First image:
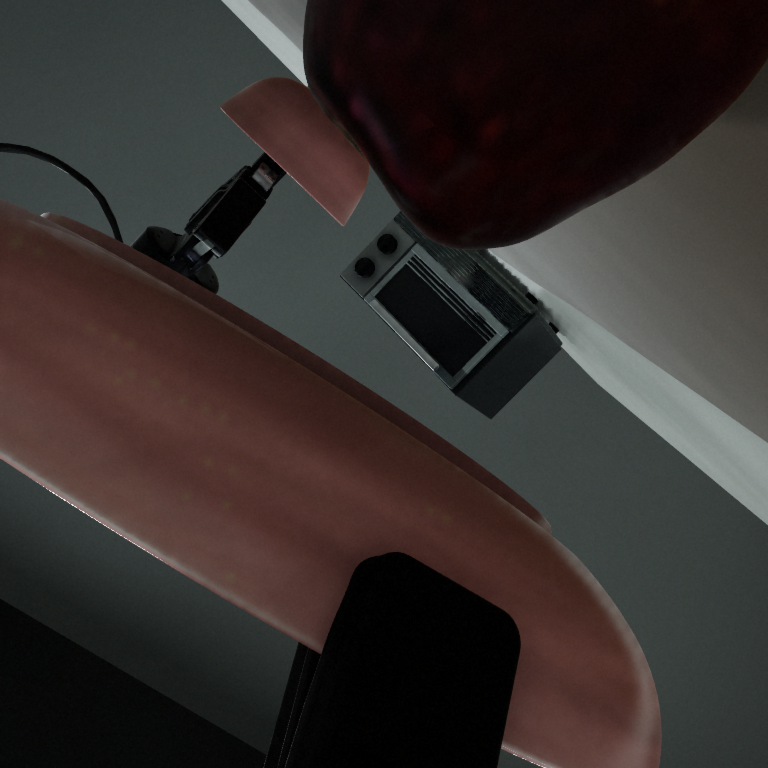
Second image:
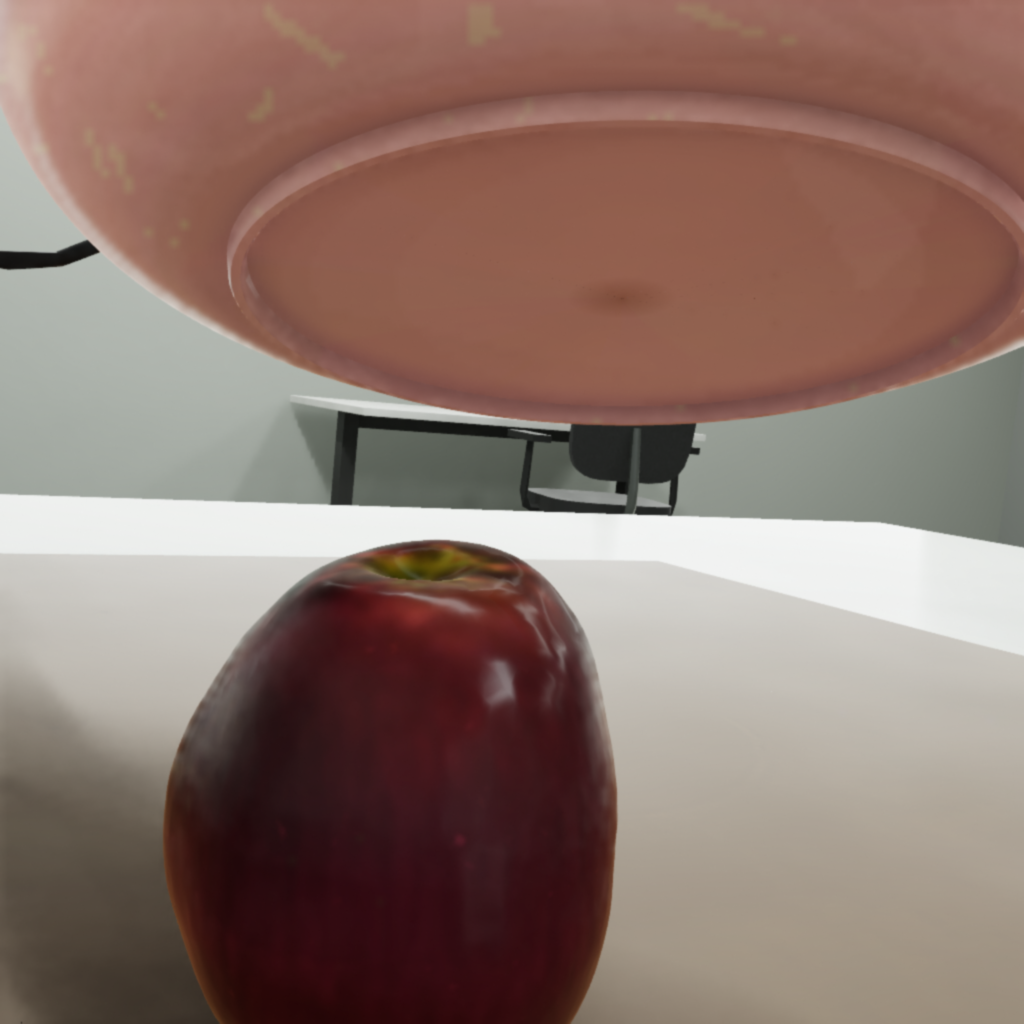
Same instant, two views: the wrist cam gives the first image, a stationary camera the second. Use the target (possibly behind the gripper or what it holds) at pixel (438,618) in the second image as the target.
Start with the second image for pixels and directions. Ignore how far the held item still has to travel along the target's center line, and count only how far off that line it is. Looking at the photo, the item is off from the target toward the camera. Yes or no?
No

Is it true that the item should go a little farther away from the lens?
No

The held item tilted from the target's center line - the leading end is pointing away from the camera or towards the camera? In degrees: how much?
towards, 18 degrees

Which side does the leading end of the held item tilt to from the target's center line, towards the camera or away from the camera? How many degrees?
towards, 18 degrees

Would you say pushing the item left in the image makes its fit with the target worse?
No

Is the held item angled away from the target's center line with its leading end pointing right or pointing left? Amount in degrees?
right, 4 degrees
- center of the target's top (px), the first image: (413, 141)
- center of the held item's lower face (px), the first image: (300, 381)
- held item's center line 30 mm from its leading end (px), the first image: (225, 501)
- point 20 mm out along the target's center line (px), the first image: (339, 220)
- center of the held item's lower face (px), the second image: (621, 319)
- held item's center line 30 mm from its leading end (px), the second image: (623, 146)
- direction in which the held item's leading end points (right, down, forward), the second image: [-0.03, 0.98, -0.21]
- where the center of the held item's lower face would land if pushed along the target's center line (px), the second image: (588, 633)
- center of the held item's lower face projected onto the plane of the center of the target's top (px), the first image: (467, 207)

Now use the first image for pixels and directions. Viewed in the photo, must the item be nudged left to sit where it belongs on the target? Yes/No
Yes

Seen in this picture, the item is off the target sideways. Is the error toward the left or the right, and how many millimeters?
Toward the right, 16.5 mm
